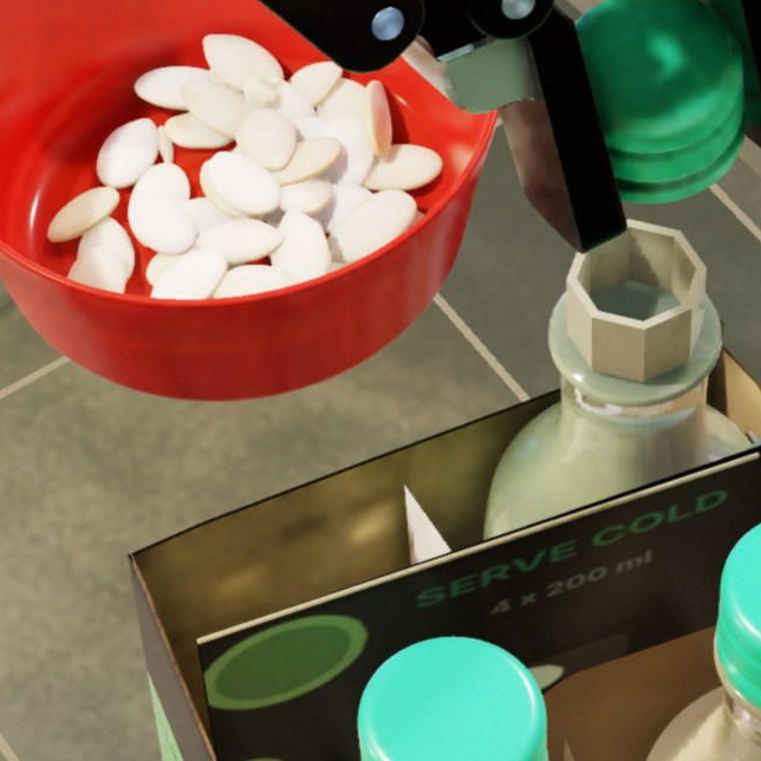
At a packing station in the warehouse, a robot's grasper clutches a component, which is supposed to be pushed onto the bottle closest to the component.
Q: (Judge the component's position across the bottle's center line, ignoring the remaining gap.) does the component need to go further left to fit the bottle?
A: yes
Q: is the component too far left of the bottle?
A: no
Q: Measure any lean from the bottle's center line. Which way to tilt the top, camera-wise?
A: Away from the camera.
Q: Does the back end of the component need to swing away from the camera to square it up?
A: Yes
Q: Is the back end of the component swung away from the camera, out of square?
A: No
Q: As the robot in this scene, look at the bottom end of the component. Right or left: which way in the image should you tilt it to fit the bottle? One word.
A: left
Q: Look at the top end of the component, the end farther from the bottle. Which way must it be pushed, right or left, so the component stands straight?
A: Right
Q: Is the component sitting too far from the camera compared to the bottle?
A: Yes
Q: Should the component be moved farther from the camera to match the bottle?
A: No
